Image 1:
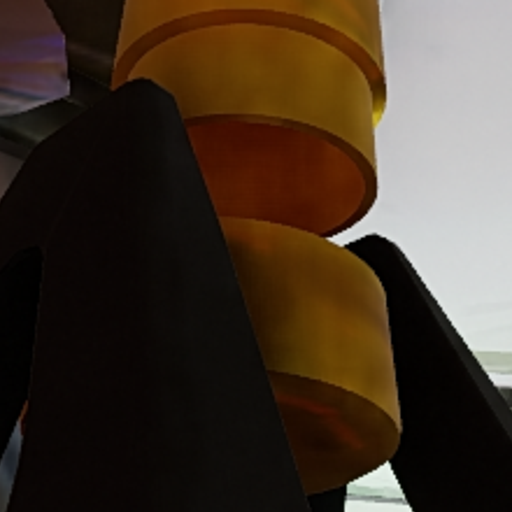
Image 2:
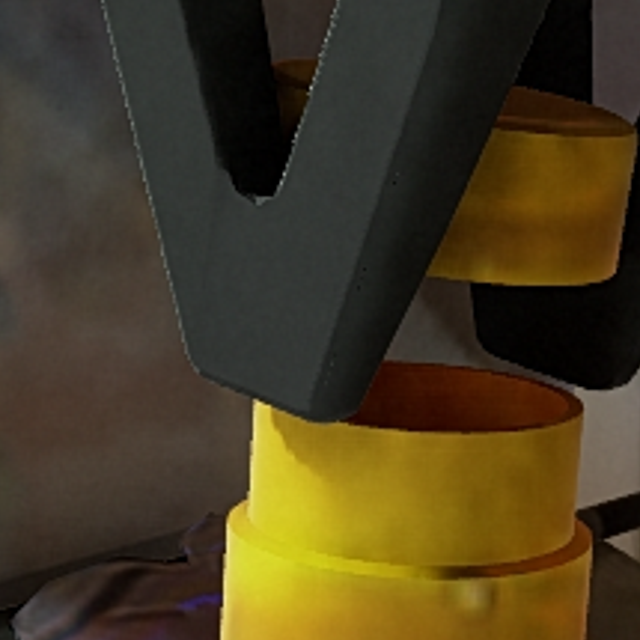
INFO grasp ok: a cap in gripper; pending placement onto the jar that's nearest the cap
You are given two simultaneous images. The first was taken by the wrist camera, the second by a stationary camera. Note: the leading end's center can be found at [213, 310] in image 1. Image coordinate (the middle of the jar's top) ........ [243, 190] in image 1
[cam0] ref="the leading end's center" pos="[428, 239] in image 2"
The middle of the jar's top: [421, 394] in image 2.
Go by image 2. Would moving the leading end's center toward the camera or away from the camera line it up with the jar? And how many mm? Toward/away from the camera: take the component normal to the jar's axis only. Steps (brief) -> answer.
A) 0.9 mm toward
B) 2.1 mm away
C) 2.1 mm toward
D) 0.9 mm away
Image 2: leading end at [428, 239], jar at [421, 394]
Image 1: leading end at [213, 310], jar at [243, 190]
Let g be the gap along the axis, d the offset away from image 2's camera, and s the offset to the right in image 2
s ≈ -0.3 mm
In image 2 it looks 11.7 mm out along the axis: 0.98 g + 0.21 d = 11.7
In image 1 it looks -2.1 mm across the axis (right is positive): -1.0 d + 0.04 s = -2.1
Solving: g = 11.5 mm, d = 2.1 mm
=> C
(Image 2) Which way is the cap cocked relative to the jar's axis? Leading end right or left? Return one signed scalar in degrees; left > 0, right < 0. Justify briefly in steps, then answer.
Leading end at [428, 239]
10 mm back along its center line: [449, 108]
If it were straight, that would be at [438, 106]
The difference has a component of 11.3 px right
At about 13.51 px/mm, that's 11.3 / 13.51 = 0.8 mm
Its back end leans asin(0.8 / 10) = 5° that way, so its leading end points left
=> 5
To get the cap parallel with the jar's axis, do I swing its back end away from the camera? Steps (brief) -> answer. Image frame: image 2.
If it were straight, the cap would be seen about 82° from end-on
It's seen about 80° from end-on
Its back end leans 82 - 80 = 2° toward the camera, so its leading end points away from the camera
=> yes
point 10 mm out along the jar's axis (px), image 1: [239, 293]
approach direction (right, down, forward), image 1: [0.05, -0.78, 0.62]
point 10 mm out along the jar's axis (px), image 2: [430, 263]
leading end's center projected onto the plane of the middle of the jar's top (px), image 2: [418, 389]
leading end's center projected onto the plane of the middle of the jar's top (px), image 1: [221, 190]
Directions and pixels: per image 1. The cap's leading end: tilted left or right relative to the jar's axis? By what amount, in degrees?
left, 2°
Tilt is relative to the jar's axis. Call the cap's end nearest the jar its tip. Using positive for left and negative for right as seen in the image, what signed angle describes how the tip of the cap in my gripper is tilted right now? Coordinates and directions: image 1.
2°
